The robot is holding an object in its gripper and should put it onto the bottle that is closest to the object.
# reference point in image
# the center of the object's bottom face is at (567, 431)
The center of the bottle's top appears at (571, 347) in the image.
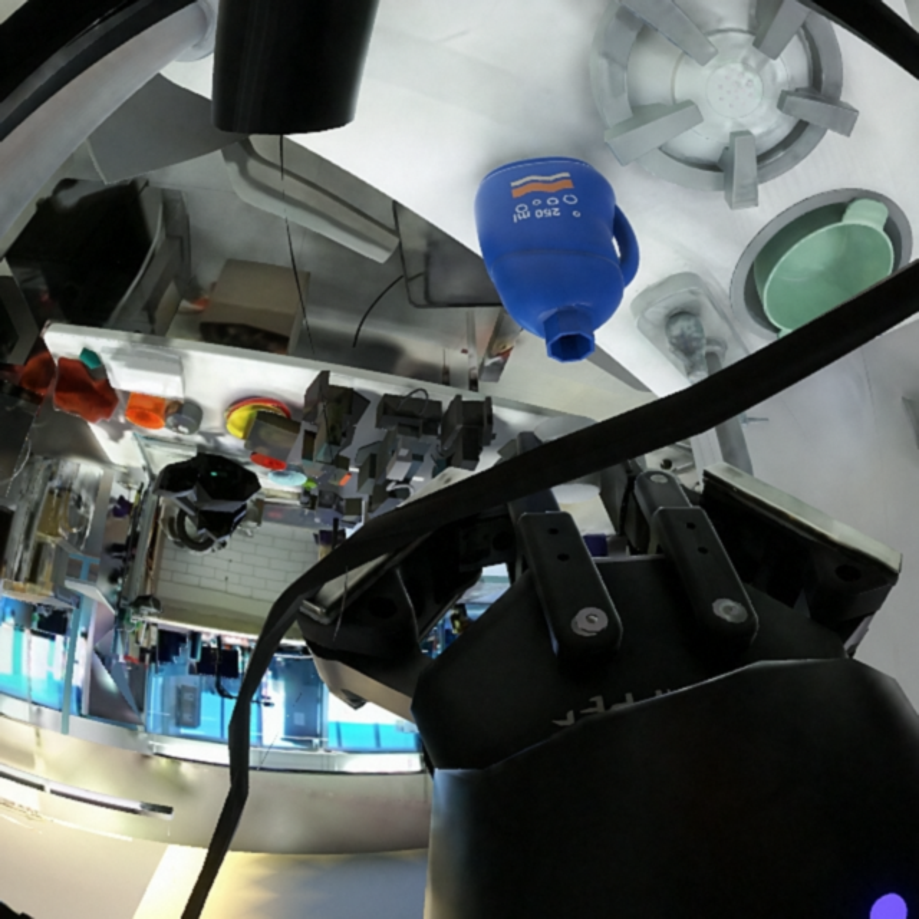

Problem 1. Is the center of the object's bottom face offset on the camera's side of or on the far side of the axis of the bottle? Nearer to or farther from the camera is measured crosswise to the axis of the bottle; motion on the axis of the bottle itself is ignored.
Far side
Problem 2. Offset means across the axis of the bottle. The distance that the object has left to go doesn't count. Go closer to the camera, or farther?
Closer.
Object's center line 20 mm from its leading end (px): (572, 484)
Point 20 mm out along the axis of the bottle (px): (578, 390)
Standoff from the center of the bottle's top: 34.3 mm
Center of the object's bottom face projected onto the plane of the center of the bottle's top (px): (556, 354)
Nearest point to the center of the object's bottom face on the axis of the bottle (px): (584, 425)
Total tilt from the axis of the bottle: 2°
